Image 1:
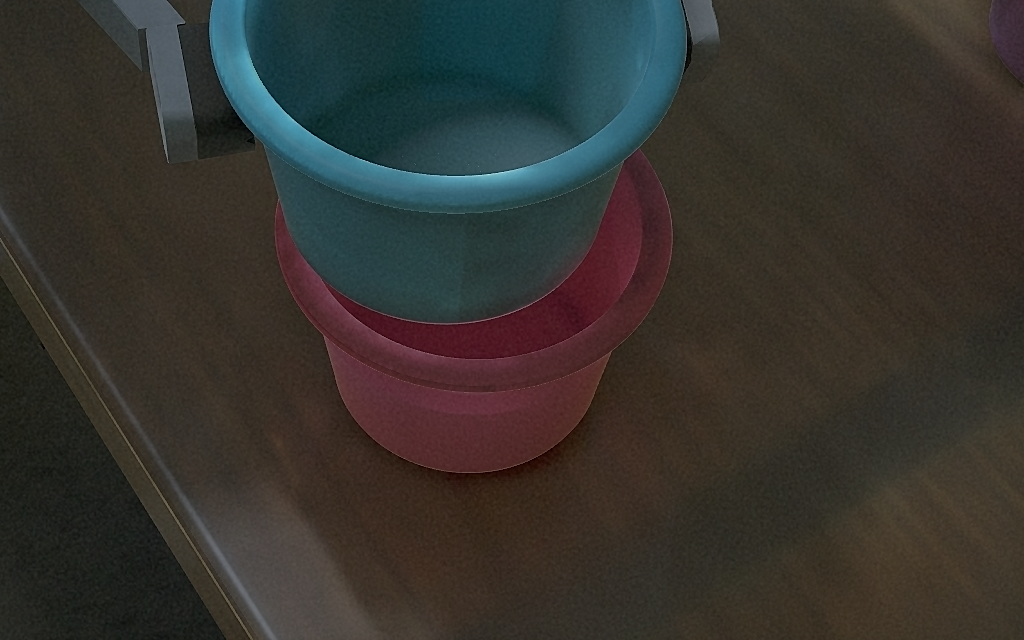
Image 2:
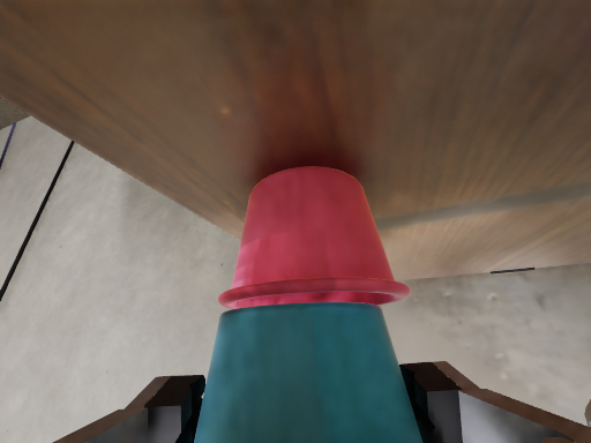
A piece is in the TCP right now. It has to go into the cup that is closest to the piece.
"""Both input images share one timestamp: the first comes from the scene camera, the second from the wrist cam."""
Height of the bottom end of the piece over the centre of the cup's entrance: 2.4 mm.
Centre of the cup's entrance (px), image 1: (474, 217)
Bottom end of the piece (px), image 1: (442, 196)
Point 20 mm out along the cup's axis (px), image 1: (478, 144)
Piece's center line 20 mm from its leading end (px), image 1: (445, 122)
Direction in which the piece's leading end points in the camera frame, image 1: [-0.06, 0.57, 0.82]
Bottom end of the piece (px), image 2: (300, 310)
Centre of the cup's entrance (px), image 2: (312, 304)
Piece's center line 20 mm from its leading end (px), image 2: (303, 374)
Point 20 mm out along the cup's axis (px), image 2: (316, 364)
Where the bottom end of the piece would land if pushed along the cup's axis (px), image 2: (300, 303)
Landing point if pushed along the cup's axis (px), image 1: (442, 204)
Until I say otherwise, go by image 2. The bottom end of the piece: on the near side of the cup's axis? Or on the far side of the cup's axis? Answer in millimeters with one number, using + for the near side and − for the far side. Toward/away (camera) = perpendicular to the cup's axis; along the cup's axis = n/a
4
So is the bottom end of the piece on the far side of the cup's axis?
No
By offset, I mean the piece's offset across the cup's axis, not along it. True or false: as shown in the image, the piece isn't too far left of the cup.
False
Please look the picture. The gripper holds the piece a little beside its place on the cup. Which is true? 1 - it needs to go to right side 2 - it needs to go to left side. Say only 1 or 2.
1
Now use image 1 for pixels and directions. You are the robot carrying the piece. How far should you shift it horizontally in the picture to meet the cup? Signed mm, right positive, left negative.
+6 mm
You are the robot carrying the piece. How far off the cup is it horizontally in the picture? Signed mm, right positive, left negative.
-6 mm
